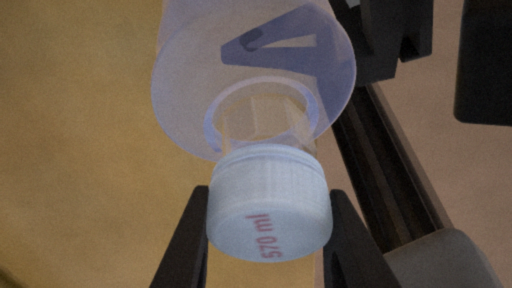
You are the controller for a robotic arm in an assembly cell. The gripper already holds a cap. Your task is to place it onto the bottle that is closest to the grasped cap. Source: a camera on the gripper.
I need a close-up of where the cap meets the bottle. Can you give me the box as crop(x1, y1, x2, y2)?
crop(170, 70, 360, 260)
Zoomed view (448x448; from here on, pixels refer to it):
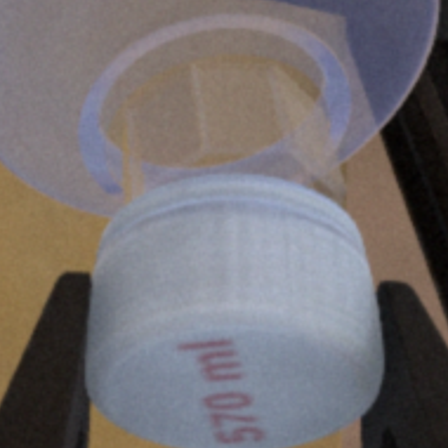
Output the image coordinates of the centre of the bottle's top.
(235, 221)
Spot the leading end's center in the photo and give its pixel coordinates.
(230, 256)
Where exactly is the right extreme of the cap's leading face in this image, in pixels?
(363, 246)
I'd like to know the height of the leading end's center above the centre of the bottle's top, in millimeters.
3.6 mm
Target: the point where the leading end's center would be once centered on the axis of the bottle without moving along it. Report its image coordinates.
(239, 244)
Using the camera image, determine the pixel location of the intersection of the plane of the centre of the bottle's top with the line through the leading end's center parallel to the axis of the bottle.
(226, 234)
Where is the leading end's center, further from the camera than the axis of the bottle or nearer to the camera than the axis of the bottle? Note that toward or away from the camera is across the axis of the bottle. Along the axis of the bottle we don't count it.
Further
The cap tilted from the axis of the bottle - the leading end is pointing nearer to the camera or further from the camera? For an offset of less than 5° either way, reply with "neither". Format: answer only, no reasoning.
neither
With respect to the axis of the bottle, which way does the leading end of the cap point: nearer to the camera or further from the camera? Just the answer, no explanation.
Nearer
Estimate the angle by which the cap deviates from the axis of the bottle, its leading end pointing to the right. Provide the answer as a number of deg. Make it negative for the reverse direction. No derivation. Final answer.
7
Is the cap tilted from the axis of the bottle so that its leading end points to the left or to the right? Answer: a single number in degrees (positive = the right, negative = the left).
7
